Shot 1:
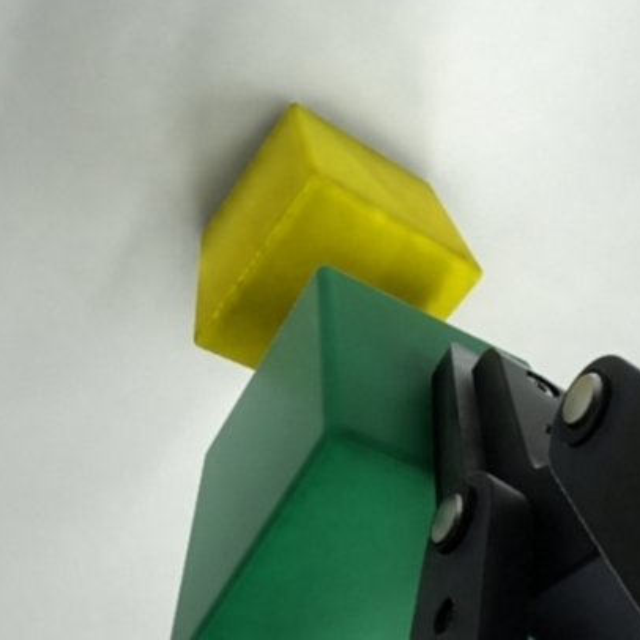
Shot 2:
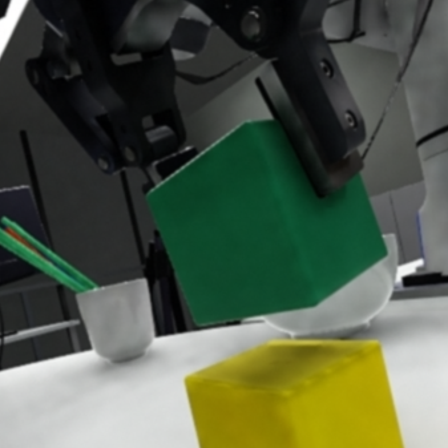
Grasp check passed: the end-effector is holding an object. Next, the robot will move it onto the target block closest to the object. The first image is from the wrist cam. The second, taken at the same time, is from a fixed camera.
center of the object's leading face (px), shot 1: (367, 407)
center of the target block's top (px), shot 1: (342, 310)
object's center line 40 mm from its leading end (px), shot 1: (391, 572)
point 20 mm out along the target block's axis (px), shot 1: (356, 368)
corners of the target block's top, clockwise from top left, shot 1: (311, 175), (488, 274), (366, 420), (189, 347)
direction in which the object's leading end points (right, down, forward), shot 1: [-0.10, -0.32, 0.94]
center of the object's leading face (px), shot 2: (290, 292)
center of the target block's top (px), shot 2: (276, 358)
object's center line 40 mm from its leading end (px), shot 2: (248, 182)
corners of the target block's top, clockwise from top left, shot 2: (180, 376), (272, 338), (381, 339), (283, 393)
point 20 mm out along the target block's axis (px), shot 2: (263, 302)
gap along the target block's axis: 21.3 mm
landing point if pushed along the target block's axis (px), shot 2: (304, 353)
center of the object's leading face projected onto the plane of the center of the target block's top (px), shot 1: (351, 342)
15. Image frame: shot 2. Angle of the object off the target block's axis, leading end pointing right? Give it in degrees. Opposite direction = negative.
7.4
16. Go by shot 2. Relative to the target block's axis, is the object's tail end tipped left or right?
left
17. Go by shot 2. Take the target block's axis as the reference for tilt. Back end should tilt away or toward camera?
away
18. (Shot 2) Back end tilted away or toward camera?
toward
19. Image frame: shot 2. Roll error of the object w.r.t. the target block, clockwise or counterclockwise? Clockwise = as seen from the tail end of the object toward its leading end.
counterclockwise
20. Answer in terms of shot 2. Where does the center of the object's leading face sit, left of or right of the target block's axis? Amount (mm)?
right, 9.5 mm
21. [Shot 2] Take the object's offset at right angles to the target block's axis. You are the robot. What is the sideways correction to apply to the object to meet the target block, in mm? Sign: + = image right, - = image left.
-9.5 mm
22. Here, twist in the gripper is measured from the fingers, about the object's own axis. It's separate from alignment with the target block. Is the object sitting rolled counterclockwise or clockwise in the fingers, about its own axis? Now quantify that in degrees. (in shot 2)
counterclockwise, 1.3°
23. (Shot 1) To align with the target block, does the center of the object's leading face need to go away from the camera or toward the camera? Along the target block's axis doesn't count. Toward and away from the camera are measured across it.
toward
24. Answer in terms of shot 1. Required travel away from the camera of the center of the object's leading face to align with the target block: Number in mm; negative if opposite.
-9.5
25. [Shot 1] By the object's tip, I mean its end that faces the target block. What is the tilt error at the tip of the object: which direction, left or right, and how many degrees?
Right, 3.6°
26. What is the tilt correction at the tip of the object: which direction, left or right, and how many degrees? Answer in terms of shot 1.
Left, 3.6°
